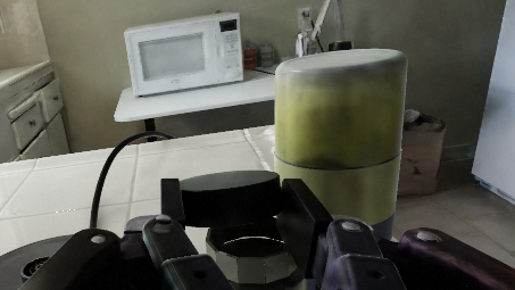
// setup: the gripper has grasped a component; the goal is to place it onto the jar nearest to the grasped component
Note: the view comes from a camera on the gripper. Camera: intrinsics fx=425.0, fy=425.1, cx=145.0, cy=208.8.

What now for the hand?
Tilt the component's top 13° towards the camera, pivoting on its bottom. Shift the component 9.9 mm right and 2.1 mm towards the camera. Then slide it straight on.
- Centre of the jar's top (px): (252, 234)
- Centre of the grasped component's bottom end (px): (226, 213)
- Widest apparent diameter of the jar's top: 95 px
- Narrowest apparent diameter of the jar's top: 46 px
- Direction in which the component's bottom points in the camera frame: [0.14, 0.97, 0.21]
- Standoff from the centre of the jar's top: 9.3 mm
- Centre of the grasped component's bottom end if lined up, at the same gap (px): (251, 214)
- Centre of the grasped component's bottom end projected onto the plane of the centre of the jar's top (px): (227, 233)
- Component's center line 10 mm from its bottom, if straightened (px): (224, 191)
